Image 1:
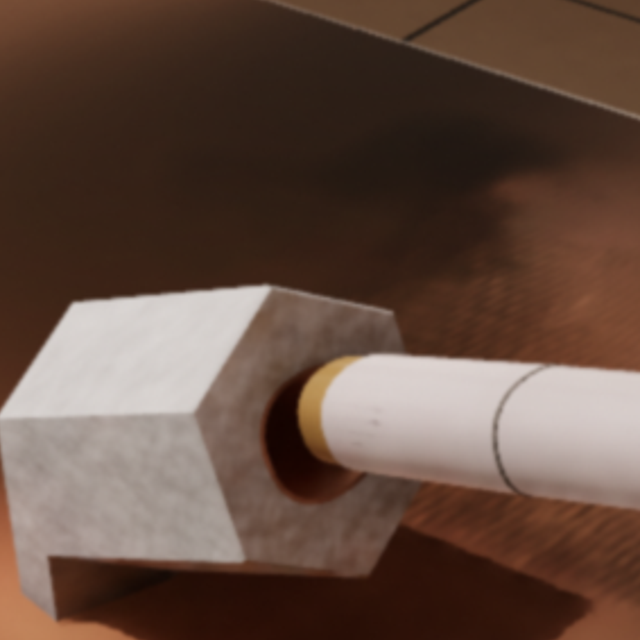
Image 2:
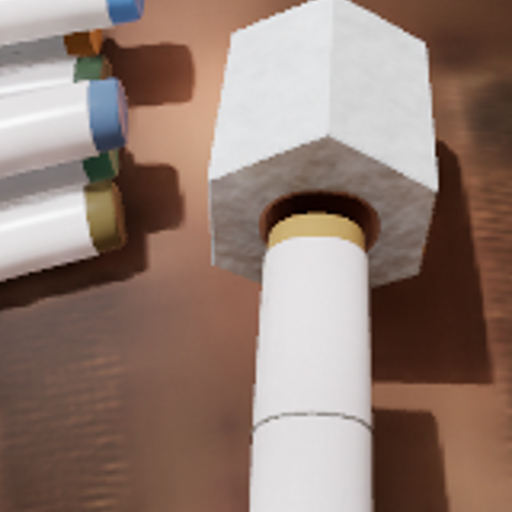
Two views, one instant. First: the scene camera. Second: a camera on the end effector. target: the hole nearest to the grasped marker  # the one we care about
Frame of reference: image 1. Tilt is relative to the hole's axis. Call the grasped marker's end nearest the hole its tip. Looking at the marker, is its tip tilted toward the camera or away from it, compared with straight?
toward

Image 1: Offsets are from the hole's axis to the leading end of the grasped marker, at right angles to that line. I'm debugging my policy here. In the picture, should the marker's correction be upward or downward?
Downward

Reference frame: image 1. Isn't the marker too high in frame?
Yes

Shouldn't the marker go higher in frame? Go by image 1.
No

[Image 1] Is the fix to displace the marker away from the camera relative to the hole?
Yes

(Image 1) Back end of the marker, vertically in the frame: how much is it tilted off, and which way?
5°, down

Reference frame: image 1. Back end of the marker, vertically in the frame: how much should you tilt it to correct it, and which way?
5°, up
